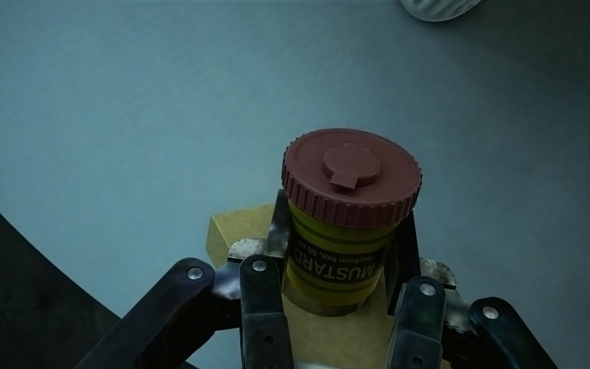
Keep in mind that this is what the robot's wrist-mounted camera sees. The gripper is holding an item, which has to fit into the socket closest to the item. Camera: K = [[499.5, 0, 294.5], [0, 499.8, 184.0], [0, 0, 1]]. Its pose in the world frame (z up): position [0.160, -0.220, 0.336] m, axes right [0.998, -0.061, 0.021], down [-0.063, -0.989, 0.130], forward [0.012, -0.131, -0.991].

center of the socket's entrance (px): (321, 276)
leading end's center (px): (331, 271)
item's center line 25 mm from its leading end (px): (340, 225)
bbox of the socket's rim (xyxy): [274, 241, 367, 317]
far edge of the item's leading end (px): (342, 242)
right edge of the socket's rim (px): (366, 295)
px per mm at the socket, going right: 2.4
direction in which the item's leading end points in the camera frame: [-0.10, 0.80, 0.59]
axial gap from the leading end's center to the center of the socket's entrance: 6.9 mm
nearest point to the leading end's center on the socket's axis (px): (325, 265)
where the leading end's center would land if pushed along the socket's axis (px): (327, 281)
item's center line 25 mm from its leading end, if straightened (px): (349, 228)
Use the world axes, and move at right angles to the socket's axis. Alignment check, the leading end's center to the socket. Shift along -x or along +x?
-x
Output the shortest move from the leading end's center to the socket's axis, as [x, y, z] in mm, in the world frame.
[-2.1, 1.9, -1.9]
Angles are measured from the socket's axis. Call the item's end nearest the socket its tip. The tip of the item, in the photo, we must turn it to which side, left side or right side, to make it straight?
left
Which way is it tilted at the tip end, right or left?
right
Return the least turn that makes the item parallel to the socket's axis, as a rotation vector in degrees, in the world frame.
[3, 3, -7]
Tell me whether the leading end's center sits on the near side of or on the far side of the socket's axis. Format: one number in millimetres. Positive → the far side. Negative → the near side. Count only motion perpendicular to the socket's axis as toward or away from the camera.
-1.6
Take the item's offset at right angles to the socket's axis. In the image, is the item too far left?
No
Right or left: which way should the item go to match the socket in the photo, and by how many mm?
Left, 3.0 mm
